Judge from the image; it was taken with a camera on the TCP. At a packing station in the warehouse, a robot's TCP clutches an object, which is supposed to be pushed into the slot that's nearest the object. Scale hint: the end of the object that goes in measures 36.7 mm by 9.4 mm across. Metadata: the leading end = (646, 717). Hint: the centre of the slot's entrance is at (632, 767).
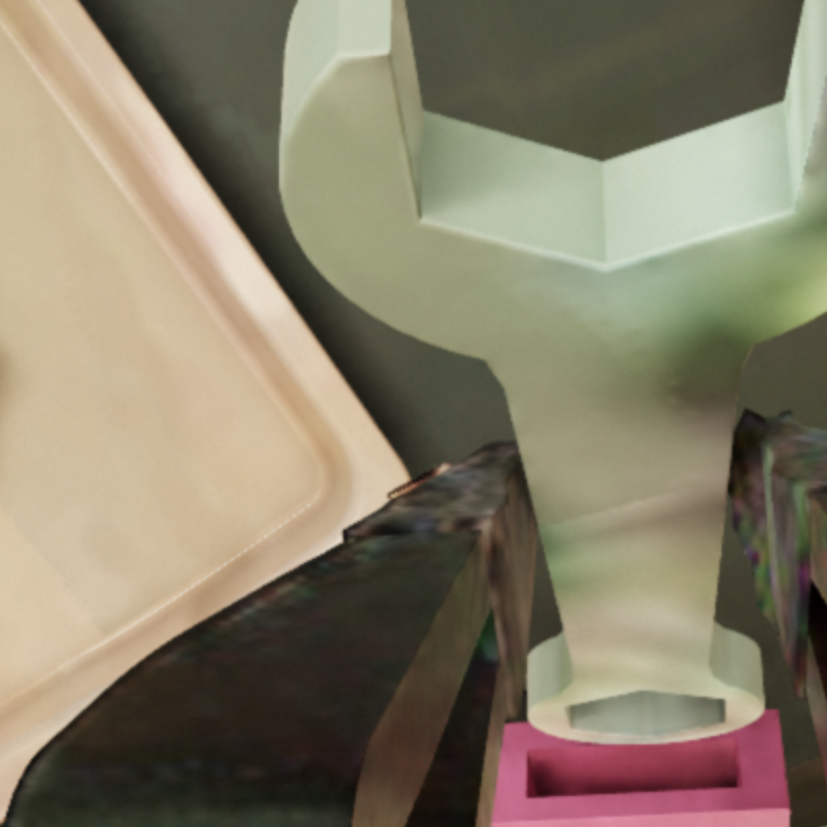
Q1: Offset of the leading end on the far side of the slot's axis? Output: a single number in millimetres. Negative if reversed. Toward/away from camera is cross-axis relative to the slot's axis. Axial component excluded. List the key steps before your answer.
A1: Leading end at (646, 717), slot at (632, 767)
Gap along the axis ≈ 12.2 mm
Pushed straight in, it lands at (650, 757)
Its miss has a component of 9.4 px away from the camera
Scale that way ≈ 4.82 px/mm
Offset = 9.4 / 4.82 = 2.0 mm
Answer: 2.0
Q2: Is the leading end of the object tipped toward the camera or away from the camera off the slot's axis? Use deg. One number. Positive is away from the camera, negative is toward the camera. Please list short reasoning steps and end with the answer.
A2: If it were straight, the object would be seen about 35° from end-on
It's seen about 15° from end-on
Its back end leans 35 - 15 = 20° toward the camera, so its leading end points away from the camera
Answer: 20
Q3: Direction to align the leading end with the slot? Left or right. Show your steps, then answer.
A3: Leading end at (646, 717), slot at (632, 767)
Gap along the axis ≈ 12.2 mm
Pushed straight in, it lands at (650, 757)
Its miss has a component of 18.3 px right
Scale that way ≈ 5.71 px/mm
Offset = 18.3 / 5.71 = 3.2 mm
Answer: Left
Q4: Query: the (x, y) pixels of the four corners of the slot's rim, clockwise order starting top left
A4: (527, 749), (737, 738), (742, 787), (526, 798)
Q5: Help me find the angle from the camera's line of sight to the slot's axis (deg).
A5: 33°
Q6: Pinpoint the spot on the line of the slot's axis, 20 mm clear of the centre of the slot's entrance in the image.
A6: (626, 701)
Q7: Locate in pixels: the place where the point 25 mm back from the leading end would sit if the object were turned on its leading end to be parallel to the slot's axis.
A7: (639, 624)
